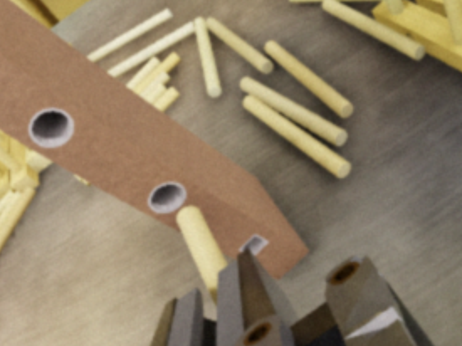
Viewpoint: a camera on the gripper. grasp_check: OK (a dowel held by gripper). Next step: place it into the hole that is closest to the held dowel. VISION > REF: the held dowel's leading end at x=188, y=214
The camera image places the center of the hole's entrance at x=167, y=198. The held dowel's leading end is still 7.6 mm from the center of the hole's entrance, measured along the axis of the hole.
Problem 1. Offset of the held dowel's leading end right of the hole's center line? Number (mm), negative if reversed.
+4

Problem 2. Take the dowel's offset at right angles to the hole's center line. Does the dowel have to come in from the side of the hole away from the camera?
Yes

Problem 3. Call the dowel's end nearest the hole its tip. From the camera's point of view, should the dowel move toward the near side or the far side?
Toward the near side.
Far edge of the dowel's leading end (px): x=192, y=222
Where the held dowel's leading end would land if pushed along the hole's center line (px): x=181, y=202

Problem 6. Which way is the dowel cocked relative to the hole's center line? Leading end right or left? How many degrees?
Right, 1°
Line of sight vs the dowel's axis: 45°
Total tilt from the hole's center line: 2°
